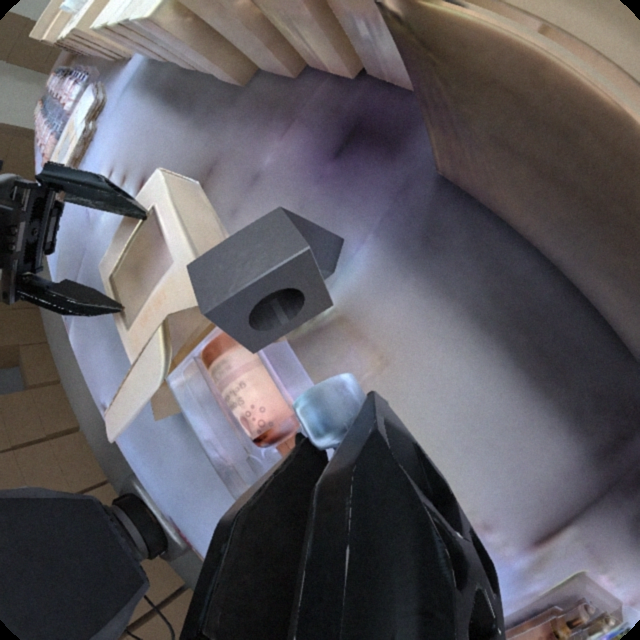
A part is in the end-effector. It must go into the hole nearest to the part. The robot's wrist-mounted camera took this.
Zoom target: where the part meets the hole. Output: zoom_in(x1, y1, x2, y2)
zoom_in(160, 180, 460, 480)
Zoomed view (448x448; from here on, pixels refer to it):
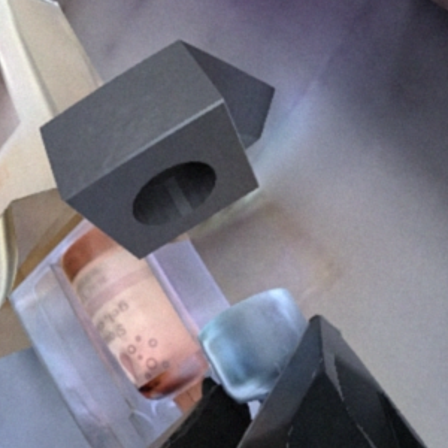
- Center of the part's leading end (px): (243, 316)
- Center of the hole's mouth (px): (175, 195)
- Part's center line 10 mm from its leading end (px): (272, 368)
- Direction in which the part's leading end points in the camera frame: [-0.46, -0.75, 0.48]
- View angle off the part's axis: 73.7°
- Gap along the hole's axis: 30.5 mm
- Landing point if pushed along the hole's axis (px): (169, 183)
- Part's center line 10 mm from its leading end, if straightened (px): (273, 367)
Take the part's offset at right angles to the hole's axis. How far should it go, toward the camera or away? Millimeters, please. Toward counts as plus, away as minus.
-4.7 mm
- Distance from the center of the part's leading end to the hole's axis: 4.7 mm
